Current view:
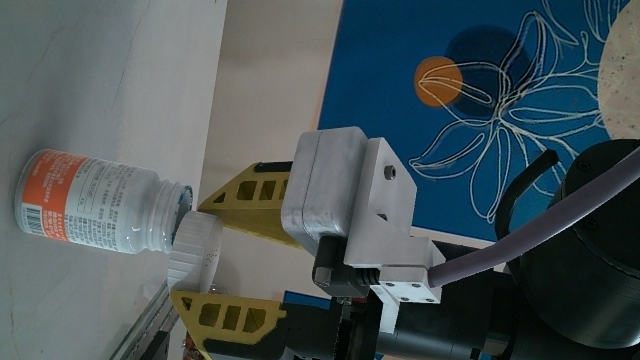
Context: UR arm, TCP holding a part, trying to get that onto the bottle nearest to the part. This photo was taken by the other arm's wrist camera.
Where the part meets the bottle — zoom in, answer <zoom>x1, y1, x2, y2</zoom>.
<zoom>80, 100, 330, 350</zoom>
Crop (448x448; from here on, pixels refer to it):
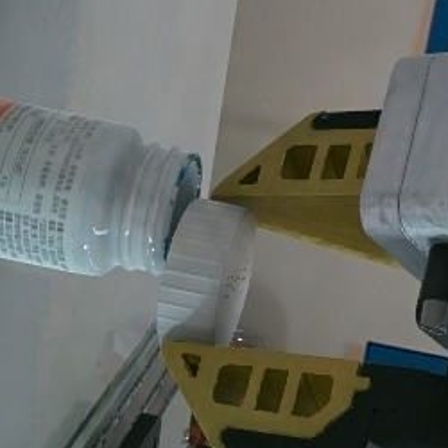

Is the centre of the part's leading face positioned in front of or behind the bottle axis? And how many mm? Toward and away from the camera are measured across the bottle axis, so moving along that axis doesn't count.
Hard to tell from this view: probably between 12 mm in front and 1 mm in front. A closer look or another angle would help.

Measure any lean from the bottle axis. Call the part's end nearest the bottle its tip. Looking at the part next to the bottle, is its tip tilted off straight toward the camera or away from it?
Its tip is tilted off away from the camera.

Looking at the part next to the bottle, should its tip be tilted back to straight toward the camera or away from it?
Its tip should be tilted back toward the camera.
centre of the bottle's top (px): [185, 214]
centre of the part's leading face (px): [182, 272]
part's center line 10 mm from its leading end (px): [217, 279]
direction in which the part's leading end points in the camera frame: [-0.98, -0.19, 0.05]
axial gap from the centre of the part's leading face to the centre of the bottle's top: 4 mm
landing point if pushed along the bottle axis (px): [167, 269]
